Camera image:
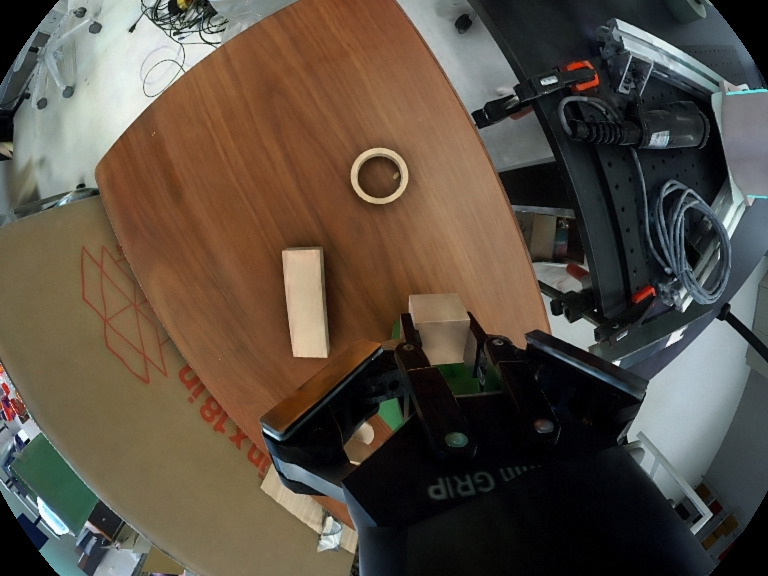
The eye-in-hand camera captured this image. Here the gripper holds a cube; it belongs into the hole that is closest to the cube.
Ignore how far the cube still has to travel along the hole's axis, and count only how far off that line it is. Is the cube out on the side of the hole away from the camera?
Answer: No
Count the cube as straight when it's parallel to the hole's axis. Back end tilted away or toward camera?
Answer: toward
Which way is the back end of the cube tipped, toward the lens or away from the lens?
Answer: Toward the lens
